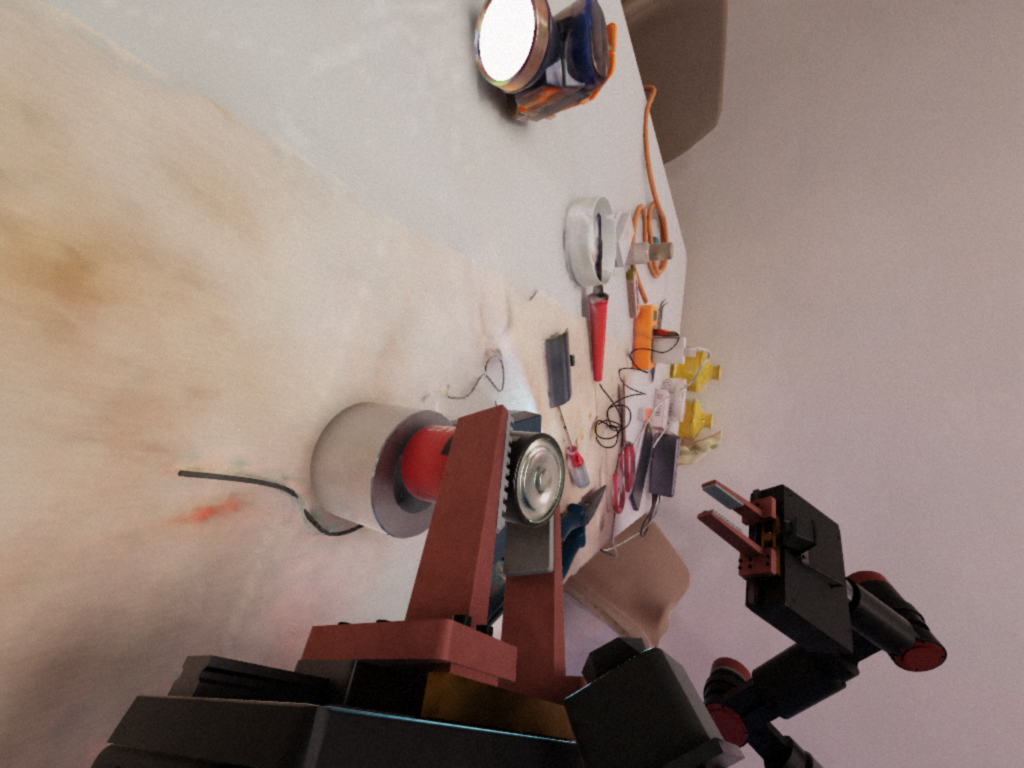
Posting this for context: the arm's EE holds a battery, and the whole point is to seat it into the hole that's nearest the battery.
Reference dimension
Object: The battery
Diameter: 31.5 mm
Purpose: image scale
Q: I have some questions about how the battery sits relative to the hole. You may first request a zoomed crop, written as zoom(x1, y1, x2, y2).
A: zoom(300, 320, 600, 620)
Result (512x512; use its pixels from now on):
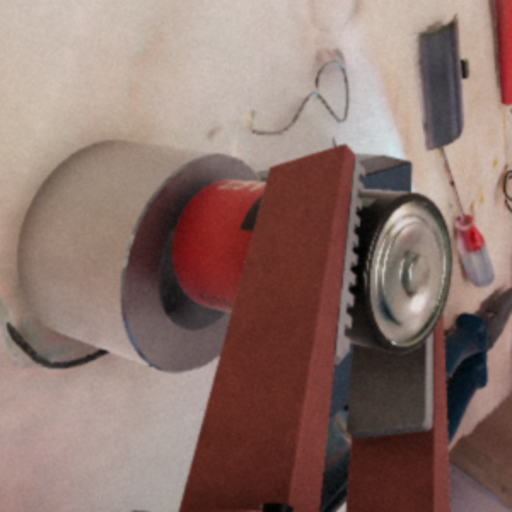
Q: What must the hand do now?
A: Swing the battery's tail end 2° toward the bottom of the picture and 10° away from the viewer, pivoting on its leading end. Shift the battery 0.54 cm toward the bottom of the picture and 0.24 cm away from the viewer. Then slide it straight in.
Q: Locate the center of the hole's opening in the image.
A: (209, 261)
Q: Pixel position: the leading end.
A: (223, 242)
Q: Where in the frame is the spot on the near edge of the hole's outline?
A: (162, 251)
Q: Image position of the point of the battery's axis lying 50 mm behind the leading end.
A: (383, 267)
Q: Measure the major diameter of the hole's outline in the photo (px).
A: 139 px
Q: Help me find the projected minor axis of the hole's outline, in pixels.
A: 87 px
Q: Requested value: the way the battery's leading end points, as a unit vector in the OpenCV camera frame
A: [-0.79, 0.02, 0.62]
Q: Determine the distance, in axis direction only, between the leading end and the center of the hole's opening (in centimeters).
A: 0.47 cm
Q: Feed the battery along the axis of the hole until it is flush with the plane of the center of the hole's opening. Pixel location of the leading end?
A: (209, 239)
